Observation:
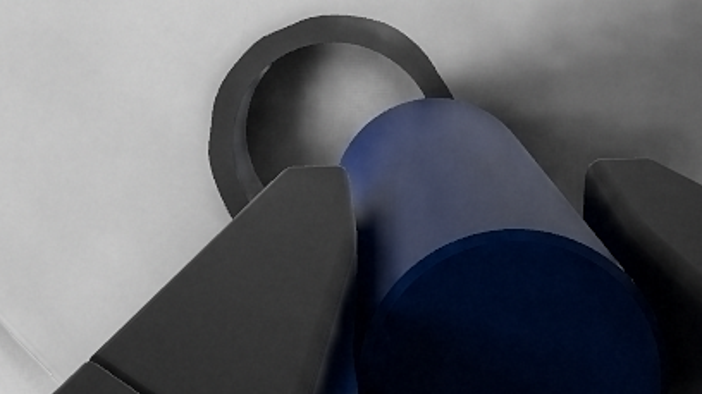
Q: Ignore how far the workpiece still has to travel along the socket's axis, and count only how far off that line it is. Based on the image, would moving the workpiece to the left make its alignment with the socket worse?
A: No
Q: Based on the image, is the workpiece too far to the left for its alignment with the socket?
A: No
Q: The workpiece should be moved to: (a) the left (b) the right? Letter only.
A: a
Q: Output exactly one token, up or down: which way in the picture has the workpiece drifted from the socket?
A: down
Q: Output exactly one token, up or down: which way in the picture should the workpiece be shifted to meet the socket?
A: up
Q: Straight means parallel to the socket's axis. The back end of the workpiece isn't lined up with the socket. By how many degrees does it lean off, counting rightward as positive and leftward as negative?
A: +8°
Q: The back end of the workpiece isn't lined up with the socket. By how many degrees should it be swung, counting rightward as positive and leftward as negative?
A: -8°
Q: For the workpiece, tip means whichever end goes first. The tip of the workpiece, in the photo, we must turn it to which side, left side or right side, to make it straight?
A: right
